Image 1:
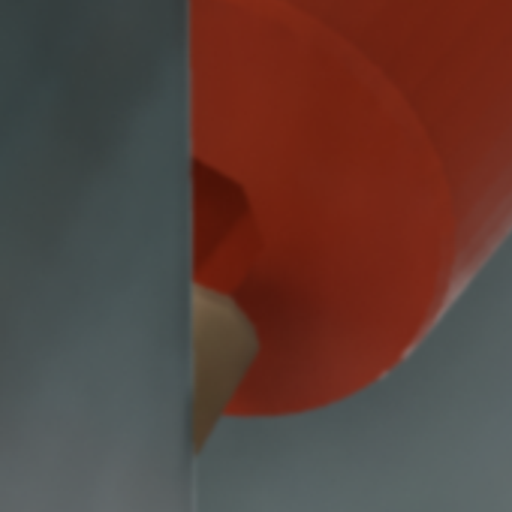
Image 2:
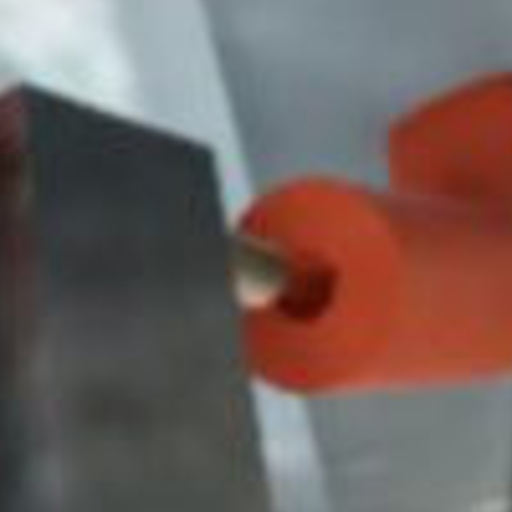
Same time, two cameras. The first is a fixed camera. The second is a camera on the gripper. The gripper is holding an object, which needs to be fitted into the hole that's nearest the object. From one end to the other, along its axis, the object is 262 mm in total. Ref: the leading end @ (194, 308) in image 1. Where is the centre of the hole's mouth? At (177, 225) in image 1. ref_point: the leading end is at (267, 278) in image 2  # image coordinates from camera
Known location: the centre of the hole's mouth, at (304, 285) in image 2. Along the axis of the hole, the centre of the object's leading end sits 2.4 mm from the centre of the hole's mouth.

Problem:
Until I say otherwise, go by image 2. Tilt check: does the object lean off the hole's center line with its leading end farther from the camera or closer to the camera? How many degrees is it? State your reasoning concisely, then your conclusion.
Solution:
If it were straight, the object would be seen about 33° from end-on
It's seen about 43° from end-on
Its tail end leans 43 - 33 = 10° farther from the camera, so its leading end points closer to the camera
So: Closer, 10°
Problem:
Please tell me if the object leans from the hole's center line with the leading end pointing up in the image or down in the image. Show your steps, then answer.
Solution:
Leading end at (267, 278)
10 mm back along its center line: (201, 253)
If it were straight, that would be at (210, 274)
The difference has a component of 19.8 px up in the image
At about 10.43 px/mm, that's 19.8 / 10.43 = 1.9 mm
Its tail end leans asin(1.9 / 10) = 11° that way, so its leading end points down in the image
So: Down
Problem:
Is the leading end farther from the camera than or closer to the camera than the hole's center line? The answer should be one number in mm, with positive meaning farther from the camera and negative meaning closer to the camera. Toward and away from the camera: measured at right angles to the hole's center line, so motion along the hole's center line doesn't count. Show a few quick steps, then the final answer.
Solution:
Image 2: leading end at (267, 278), hole at (304, 285)
Image 1: leading end at (194, 308), hole at (177, 225)
Let g be the gap along the axis, d the offset away from image 2's camera, and s the offset downward in image 2
s ≈ -0.5 mm
In image 2 it looks 3.7 mm out along the axis: 0.52 g + 0.86 d = 3.7
In image 1 it looks 1.9 mm out along the axis: 0.78 g - 0.09 d - 0.61 s = 1.9
Solving: g = 2.4 mm, d = 2.9 mm
So: 2.9
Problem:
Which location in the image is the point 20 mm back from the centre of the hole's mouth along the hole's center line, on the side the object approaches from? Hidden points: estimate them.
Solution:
(187, 277)
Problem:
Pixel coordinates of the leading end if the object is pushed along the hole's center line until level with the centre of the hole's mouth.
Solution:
(280, 279)
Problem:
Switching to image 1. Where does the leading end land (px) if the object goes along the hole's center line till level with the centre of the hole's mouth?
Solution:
(229, 265)
